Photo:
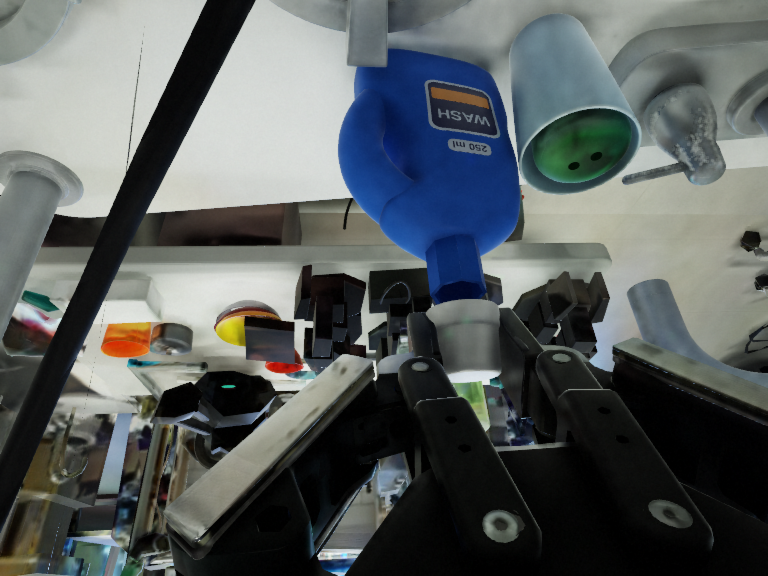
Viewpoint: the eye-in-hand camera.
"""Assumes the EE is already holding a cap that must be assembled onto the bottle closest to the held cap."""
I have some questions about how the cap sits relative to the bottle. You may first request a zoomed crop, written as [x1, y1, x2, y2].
[370, 240, 530, 400]
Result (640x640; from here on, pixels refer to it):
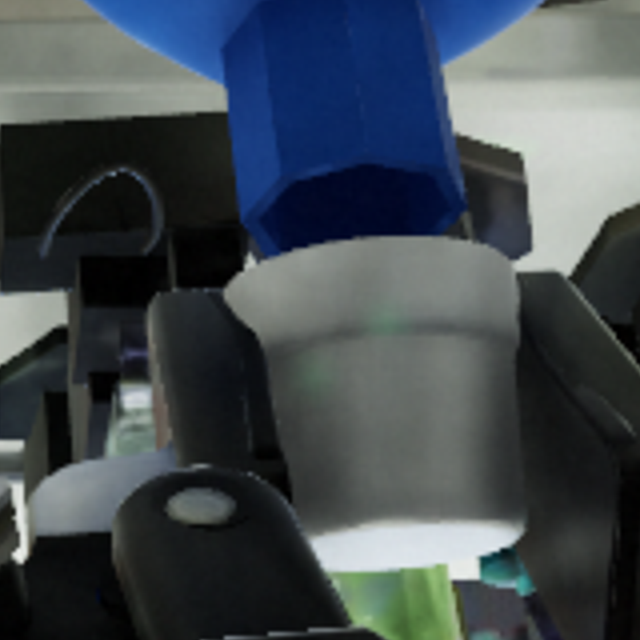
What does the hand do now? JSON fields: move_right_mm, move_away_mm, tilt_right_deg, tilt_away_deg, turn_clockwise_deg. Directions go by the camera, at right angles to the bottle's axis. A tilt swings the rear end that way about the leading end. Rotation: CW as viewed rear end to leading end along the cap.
{"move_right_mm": -0.1, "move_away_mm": 0.1, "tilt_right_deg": 2, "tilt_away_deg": -9, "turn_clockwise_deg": 0}
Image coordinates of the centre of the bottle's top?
[354, 214]
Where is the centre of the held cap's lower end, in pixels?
[366, 285]
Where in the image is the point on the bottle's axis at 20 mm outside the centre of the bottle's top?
[385, 419]
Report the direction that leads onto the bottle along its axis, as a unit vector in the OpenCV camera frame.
[-0.05, -0.85, 0.52]
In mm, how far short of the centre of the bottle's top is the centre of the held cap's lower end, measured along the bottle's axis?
7.3 mm
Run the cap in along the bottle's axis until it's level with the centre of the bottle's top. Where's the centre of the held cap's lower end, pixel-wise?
[355, 213]
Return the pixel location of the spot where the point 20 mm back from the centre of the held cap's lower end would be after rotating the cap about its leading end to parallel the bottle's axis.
[398, 500]
